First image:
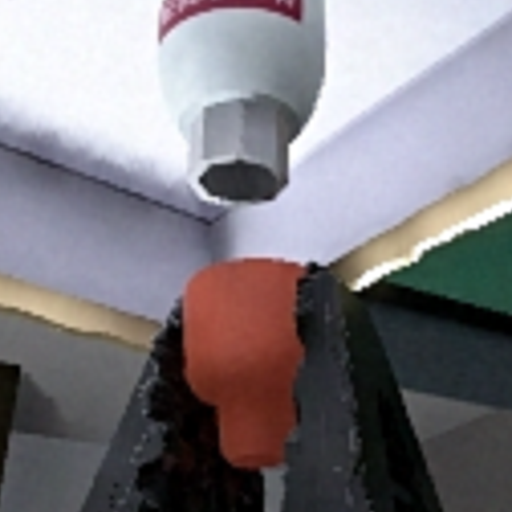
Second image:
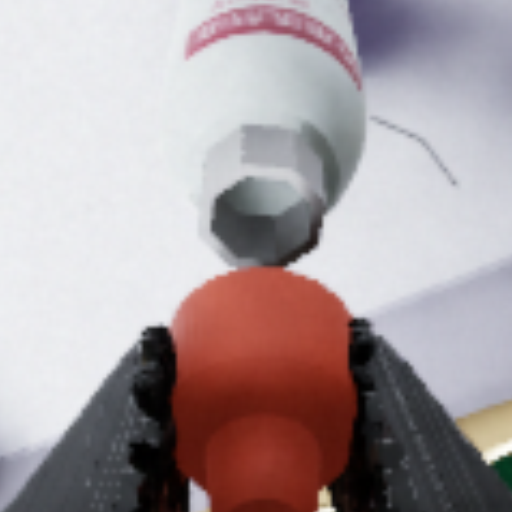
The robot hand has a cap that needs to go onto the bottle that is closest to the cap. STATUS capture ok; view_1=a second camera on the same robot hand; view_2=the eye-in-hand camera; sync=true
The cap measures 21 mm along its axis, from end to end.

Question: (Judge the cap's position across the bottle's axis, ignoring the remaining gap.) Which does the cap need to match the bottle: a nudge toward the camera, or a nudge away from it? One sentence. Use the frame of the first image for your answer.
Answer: It needs a nudge toward the camera.
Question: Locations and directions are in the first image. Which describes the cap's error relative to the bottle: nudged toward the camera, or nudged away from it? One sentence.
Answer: It's nudged away from the camera.
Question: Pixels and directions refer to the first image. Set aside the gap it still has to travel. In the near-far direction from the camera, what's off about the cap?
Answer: It's too far from the camera.
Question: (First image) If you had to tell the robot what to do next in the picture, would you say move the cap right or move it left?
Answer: I'd say move it left.
